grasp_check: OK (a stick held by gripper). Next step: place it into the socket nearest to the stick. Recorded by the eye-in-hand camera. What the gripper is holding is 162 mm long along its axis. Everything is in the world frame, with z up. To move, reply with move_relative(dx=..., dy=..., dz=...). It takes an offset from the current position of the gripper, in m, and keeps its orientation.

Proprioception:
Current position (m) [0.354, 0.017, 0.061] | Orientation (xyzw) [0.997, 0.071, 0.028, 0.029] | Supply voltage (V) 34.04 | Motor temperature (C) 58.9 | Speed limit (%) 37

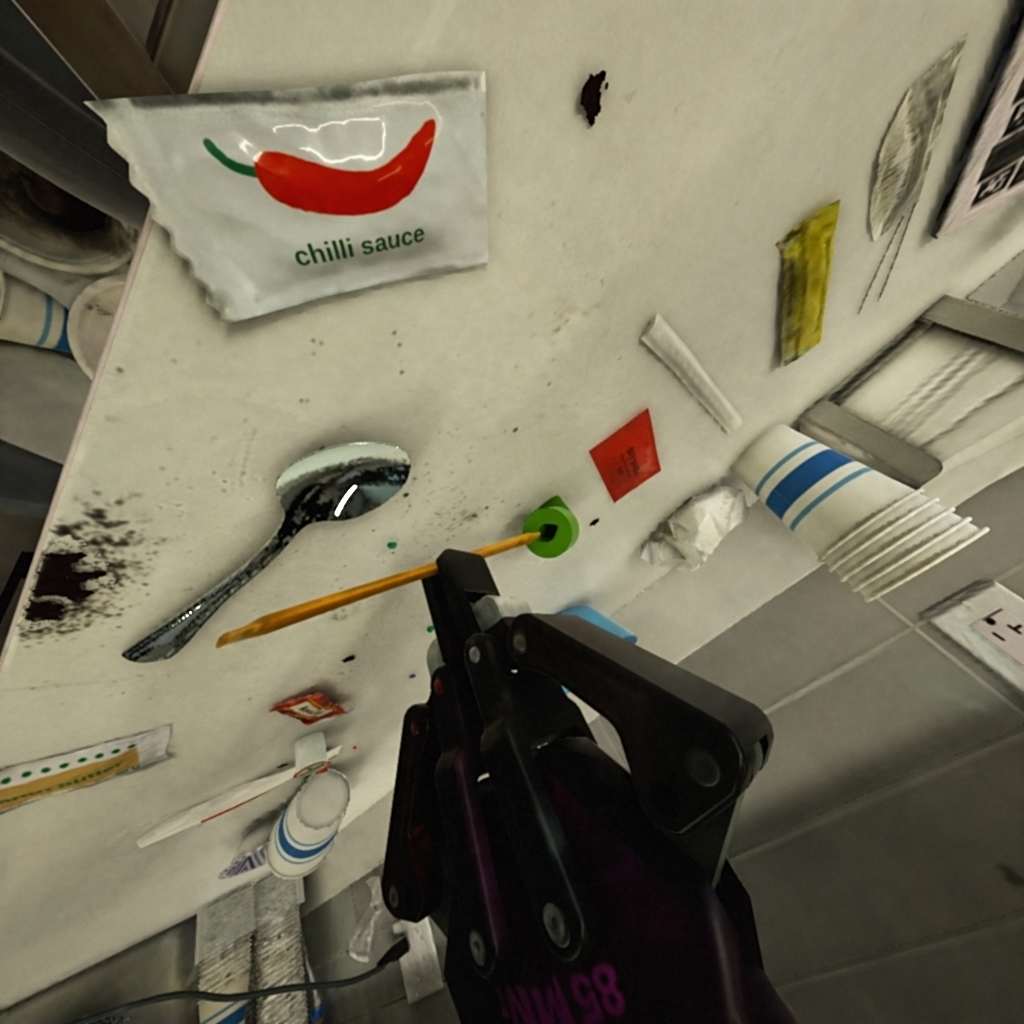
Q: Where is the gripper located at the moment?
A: [0.354, 0.017, 0.061]
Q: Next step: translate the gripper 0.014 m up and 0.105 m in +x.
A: move_relative(dx=0.105, dy=0.000, dz=0.014)
